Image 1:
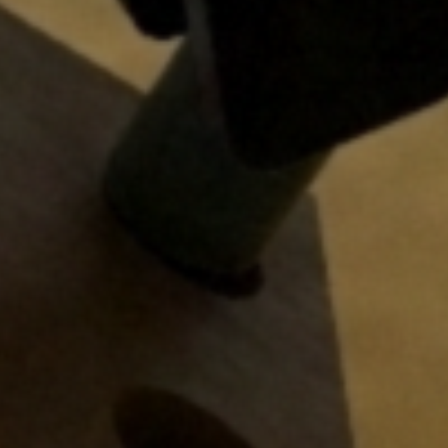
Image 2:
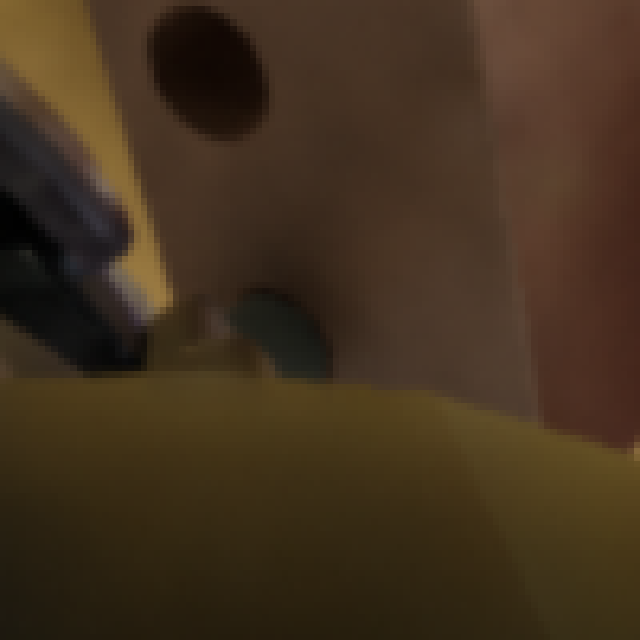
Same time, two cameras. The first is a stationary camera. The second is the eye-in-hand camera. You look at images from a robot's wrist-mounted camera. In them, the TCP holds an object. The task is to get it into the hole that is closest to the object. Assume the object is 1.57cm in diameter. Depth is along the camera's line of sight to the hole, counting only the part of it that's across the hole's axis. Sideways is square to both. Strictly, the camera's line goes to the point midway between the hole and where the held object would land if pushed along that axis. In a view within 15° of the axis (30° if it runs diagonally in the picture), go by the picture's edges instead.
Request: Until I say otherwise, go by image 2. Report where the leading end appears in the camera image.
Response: (279, 344)
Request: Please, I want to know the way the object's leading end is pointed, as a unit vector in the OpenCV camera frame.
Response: [0.56, -0.54, 0.63]
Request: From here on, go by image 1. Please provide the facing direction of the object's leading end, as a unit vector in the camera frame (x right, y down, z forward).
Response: [-0.52, 0.69, 0.51]
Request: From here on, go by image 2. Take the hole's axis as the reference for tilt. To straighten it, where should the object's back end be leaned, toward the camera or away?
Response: It should be leaned away from the camera.
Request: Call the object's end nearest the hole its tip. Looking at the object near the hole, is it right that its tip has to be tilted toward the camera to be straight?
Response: Yes
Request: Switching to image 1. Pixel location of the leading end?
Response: (176, 220)
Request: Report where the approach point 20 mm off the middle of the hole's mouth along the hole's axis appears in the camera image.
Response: (316, 56)
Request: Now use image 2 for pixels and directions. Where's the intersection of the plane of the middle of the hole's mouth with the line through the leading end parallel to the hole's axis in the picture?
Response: (284, 340)
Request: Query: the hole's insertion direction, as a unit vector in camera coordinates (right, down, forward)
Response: [0.62, -0.56, 0.56]
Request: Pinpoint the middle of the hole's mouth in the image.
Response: (277, 345)
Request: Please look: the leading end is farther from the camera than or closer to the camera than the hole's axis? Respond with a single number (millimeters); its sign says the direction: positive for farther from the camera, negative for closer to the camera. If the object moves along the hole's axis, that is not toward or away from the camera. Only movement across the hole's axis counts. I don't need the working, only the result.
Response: -1.6
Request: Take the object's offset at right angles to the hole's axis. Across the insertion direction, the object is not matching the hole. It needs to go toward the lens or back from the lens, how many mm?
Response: Back from the lens, 1.6 mm.
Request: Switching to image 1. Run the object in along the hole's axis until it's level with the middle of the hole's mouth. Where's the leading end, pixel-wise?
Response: (170, 227)
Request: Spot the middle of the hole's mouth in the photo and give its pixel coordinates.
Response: (182, 229)
